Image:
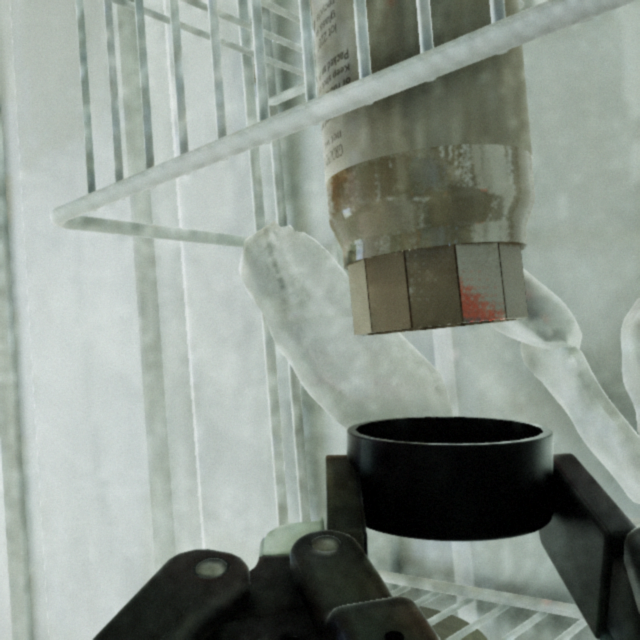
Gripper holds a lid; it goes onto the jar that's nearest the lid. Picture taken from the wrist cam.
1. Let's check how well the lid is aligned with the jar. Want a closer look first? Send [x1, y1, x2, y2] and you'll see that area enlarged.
[220, 220, 600, 600]
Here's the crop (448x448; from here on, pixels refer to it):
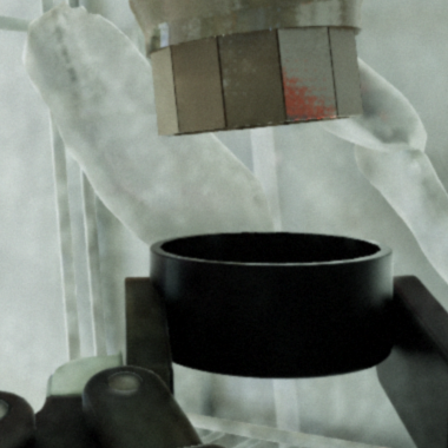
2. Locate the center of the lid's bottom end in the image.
(267, 246)
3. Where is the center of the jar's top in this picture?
(259, 126)
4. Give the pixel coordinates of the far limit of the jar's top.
(259, 128)
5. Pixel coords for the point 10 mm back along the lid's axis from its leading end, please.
(268, 299)
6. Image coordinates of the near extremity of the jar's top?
(260, 125)
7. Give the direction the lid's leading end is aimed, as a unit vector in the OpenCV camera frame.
[-0.02, -1.00, 0.01]
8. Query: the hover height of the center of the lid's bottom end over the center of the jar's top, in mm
22 mm
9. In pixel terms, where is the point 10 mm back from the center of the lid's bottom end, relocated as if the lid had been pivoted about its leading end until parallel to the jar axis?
(273, 299)
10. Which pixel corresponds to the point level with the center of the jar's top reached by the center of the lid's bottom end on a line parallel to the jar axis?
(256, 127)
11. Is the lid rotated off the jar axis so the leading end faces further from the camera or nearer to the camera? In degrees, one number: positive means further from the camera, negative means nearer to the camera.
-1.1
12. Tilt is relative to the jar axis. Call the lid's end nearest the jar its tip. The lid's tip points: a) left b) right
b
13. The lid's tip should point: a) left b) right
a
